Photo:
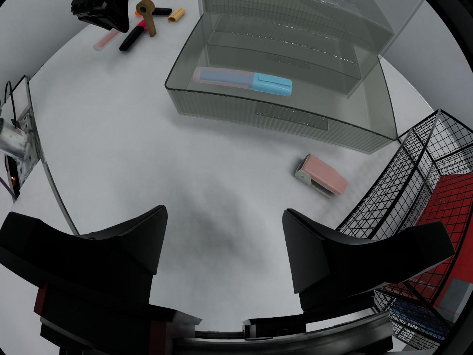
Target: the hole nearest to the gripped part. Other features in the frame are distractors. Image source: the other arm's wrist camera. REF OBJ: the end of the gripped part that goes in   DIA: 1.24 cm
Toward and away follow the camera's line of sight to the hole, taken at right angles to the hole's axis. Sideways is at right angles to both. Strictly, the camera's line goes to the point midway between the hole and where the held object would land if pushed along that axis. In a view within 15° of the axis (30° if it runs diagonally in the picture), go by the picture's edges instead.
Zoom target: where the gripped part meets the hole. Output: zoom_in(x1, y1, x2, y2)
zoom_in(90, 0, 190, 100)
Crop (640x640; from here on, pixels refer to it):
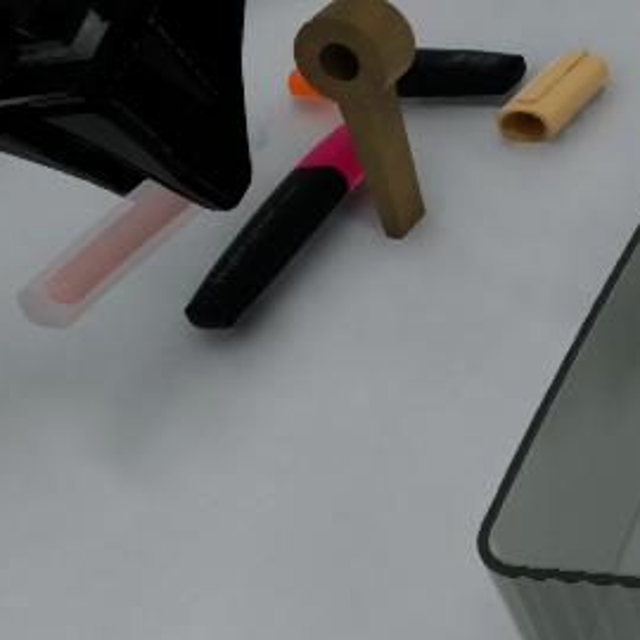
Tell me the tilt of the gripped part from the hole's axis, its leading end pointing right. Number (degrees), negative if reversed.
7
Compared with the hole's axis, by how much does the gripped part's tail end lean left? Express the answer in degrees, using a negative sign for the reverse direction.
7
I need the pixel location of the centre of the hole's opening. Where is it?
(339, 62)
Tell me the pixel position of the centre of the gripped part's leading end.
(270, 118)
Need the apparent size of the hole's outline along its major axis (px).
45 px
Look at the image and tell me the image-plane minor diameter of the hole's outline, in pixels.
33 px
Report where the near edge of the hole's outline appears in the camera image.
(352, 50)
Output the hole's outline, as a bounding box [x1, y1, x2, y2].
[318, 42, 359, 81]
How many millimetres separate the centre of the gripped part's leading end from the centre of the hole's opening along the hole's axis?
34 mm
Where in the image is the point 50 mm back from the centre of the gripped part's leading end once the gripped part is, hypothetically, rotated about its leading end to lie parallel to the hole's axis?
(162, 227)
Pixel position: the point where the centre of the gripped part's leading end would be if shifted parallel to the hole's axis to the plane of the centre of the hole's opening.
(340, 55)
